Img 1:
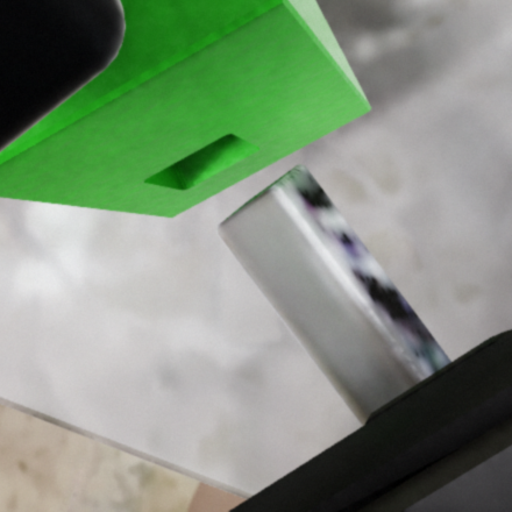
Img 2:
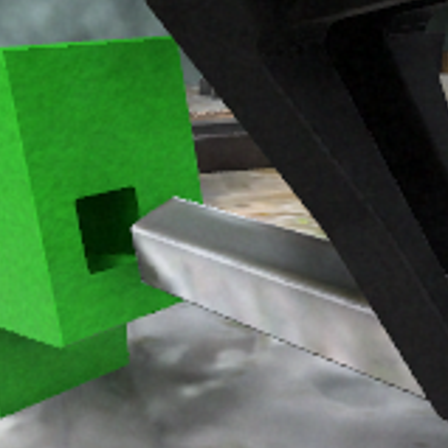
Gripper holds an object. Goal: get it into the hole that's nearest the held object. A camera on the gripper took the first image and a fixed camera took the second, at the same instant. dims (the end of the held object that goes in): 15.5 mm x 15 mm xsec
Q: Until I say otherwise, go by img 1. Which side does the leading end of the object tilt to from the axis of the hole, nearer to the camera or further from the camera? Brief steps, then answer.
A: If it were straight, the object would be seen about 78° from end-on
It's seen about 92° from end-on
Its back end leans 92 - 78 = 14° further from the camera, so its leading end points nearer to the camera
Answer: nearer
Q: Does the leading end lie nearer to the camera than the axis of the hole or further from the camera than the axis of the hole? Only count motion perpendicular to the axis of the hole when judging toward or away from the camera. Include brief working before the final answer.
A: Img 1: leading end at [258, 193], hole at [205, 164]
Img 2: leading end at [155, 238], hole at [112, 229]
Let g be the gap along the axis, d the offset away from img 1's camera, and s the offset to the right in img 1
s ≈ 6.1 mm
In img 1 it looks 8.4 mm out along the axis: 0.96 g + 0.28 d - 0.01 s = 8.4
In img 2 it looks 1.9 mm across the axis (down is positive): 1.0 d + 0.02 s = 1.9
Solving: g = 8.3 mm, d = 1.8 mm
Answer: further
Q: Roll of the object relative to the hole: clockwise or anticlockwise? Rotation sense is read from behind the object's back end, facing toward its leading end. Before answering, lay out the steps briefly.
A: Across its leading end, its midline runs from [228, 215] to [290, 170]
Matched to the hole, that would run from [225, 218] to [292, 168]
So it's rolled about 15° anticlockwise
Answer: anticlockwise
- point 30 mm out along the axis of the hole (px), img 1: [279, 324]
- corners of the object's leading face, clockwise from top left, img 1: [210, 230], [244, 202], [303, 159], [275, 184]
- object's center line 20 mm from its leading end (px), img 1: [327, 284]
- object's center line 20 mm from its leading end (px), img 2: [229, 264]
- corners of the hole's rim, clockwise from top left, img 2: [73, 199], [134, 185], [147, 257], [88, 275]
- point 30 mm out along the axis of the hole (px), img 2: [201, 231]
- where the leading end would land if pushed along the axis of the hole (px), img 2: [133, 237]
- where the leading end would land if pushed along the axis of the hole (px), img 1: [239, 151]
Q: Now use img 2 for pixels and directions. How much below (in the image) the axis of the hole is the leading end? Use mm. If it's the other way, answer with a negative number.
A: 1.8
